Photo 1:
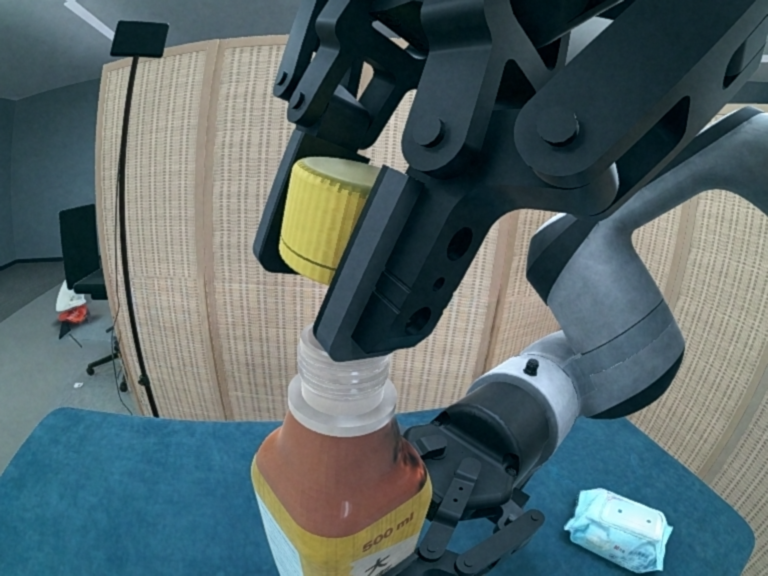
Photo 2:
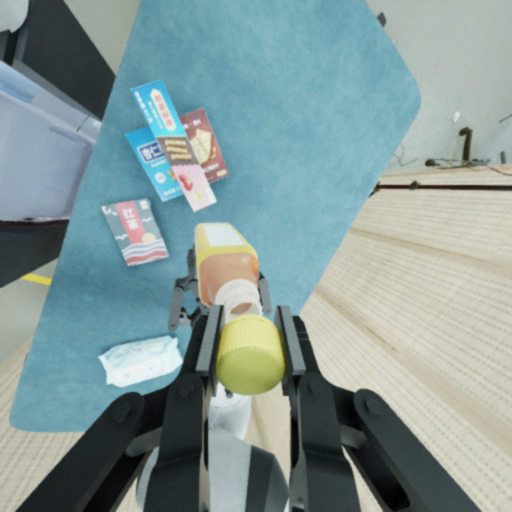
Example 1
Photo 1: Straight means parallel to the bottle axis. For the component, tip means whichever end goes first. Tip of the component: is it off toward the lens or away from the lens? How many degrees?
Away from the lens, 12.2°
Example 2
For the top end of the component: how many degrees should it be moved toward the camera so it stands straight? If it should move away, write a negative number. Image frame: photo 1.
-12.2°
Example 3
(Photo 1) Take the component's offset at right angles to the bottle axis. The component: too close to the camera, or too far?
Too close
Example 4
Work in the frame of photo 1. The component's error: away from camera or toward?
Toward the camera.
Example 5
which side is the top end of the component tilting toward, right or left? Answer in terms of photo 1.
right
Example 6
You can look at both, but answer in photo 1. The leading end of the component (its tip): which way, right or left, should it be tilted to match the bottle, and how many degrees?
Right, 8.7°
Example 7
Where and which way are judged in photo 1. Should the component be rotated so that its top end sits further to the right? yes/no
no
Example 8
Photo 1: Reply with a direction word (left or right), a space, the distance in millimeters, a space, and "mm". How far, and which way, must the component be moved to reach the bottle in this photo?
right 2 mm
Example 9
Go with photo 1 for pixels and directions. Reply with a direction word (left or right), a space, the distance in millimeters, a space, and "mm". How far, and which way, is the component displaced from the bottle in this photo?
left 2 mm
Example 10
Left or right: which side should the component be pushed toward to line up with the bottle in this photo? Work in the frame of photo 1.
right
